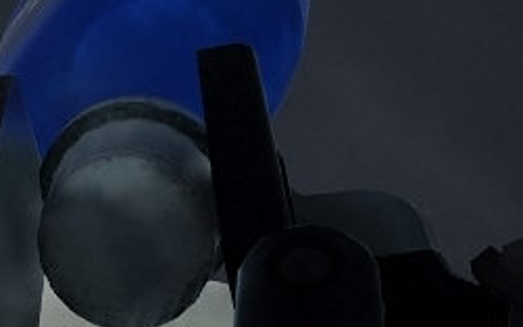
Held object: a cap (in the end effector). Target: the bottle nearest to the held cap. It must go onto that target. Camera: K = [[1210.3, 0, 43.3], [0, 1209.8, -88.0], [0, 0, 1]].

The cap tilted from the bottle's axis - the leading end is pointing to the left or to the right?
right

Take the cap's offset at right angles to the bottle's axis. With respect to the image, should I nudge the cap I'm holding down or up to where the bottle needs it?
up

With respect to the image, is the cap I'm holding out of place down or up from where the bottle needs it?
down

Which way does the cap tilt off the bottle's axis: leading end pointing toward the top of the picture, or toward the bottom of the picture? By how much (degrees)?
down, 0.5°

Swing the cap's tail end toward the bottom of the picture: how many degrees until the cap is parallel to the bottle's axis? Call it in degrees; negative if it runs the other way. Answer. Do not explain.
0.5
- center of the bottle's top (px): (138, 108)
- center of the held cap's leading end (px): (139, 192)
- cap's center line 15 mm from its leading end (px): (131, 221)
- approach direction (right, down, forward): [0.08, -0.01, 1.00]
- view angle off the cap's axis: 13.6°
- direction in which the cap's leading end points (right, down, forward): [0.14, 0.00, 0.99]

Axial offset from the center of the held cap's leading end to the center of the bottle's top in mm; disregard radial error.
Unclear when looking along the axis: probably 6 to 25 mm. A side view would help.
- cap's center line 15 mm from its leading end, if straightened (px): (139, 223)
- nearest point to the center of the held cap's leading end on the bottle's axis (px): (137, 136)
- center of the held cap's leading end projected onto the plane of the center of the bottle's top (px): (140, 156)
